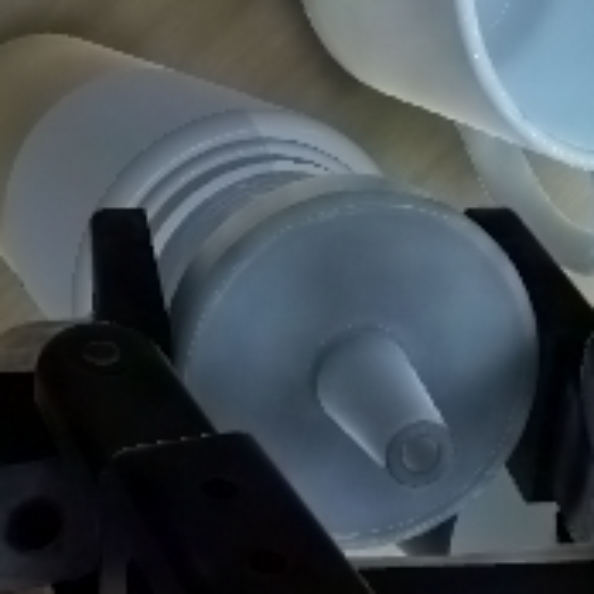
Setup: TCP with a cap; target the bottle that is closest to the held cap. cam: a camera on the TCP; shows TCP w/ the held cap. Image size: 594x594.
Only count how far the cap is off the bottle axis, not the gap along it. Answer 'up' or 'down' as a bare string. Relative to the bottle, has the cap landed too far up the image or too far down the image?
up
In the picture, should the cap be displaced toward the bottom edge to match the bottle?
Yes
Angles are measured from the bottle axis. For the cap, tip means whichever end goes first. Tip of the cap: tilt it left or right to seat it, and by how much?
Left by 12°
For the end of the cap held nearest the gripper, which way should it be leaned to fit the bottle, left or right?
right
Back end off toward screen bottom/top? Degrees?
Toward screen top, 2°
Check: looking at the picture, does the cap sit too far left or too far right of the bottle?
Too far left
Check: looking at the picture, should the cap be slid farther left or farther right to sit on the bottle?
Farther right
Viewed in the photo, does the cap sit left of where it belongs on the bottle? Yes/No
Yes
